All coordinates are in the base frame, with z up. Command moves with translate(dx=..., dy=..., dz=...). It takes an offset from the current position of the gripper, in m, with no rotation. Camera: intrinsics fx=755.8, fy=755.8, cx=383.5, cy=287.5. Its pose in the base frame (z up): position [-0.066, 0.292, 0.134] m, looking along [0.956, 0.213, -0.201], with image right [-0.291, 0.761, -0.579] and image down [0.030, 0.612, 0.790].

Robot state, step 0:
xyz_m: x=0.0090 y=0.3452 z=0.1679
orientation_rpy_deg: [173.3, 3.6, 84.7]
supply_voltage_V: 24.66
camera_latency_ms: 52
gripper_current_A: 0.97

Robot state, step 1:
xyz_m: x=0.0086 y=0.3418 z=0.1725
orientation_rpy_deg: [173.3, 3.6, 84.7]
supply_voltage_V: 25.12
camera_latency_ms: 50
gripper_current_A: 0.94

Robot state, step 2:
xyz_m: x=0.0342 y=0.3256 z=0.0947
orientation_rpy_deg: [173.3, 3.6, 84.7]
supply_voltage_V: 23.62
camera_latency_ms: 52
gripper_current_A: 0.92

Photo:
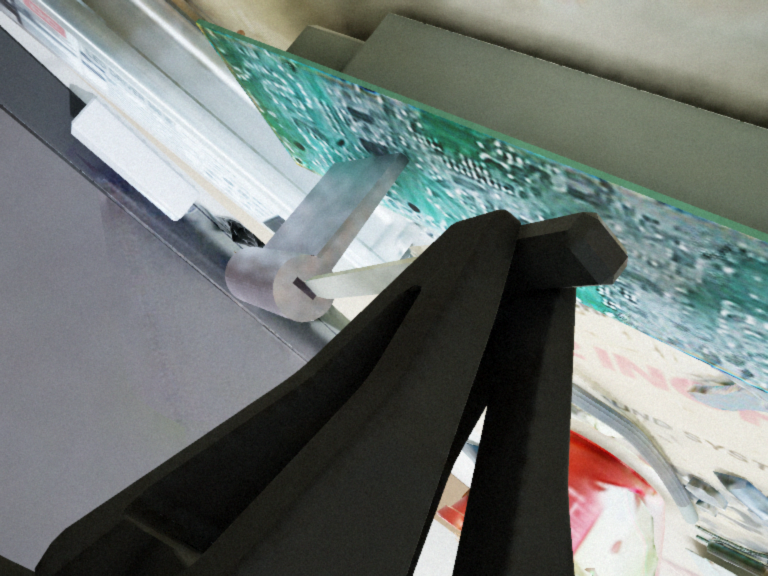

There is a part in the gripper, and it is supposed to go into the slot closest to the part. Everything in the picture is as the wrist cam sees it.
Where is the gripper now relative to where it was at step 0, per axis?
x=0.0252 y=-0.0196 z=-0.0732
